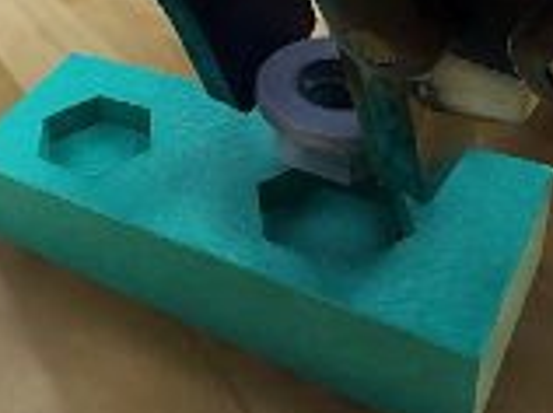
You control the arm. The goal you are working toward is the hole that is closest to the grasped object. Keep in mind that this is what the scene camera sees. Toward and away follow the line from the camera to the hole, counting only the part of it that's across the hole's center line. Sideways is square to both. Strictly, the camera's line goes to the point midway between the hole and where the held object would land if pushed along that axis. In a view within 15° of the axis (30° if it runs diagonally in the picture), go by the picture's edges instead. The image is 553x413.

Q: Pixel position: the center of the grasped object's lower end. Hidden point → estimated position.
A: x=335, y=138
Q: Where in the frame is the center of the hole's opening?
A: x=332, y=208
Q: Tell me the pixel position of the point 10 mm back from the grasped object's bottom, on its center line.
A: x=337, y=91
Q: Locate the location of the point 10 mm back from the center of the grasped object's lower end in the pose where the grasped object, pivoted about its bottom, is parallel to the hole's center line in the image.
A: x=334, y=88
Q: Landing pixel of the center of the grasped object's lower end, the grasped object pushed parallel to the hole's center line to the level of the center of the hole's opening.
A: x=335, y=174
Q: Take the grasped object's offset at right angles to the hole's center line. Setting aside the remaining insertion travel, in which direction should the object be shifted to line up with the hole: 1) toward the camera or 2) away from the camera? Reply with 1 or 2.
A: 1
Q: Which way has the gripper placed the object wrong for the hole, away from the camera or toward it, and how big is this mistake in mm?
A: Away from the camera, 8.0 mm.
